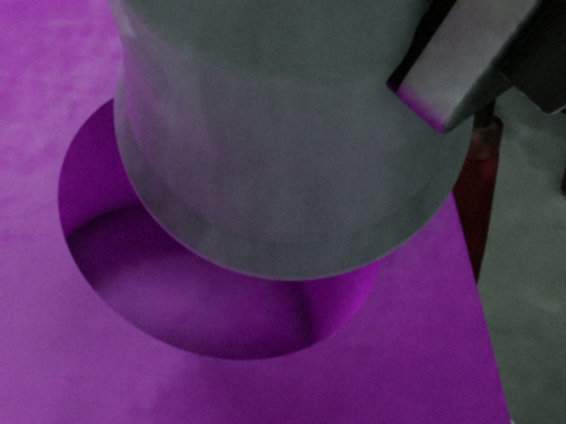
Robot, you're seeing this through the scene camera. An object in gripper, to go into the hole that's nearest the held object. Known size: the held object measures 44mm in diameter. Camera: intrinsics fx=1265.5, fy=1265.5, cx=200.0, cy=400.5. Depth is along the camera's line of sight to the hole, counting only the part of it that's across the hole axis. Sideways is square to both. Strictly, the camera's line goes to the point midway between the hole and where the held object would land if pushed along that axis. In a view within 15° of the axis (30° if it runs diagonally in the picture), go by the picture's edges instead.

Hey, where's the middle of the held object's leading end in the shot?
(292, 112)

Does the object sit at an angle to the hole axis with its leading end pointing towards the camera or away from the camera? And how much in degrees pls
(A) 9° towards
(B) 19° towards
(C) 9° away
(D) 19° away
D

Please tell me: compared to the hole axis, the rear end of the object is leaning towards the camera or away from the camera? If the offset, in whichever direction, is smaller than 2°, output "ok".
towards

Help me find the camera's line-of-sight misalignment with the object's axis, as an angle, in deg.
23

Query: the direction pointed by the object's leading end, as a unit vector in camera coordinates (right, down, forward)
[0.05, 0.18, 0.98]

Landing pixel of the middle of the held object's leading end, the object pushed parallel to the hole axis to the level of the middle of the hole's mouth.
(243, 219)

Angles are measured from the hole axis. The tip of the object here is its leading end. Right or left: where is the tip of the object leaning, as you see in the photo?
right

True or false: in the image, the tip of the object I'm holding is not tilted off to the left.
True

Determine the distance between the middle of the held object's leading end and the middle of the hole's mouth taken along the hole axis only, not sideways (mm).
24.9

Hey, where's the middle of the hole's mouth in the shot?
(224, 210)

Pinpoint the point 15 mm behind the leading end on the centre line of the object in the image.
(294, 58)
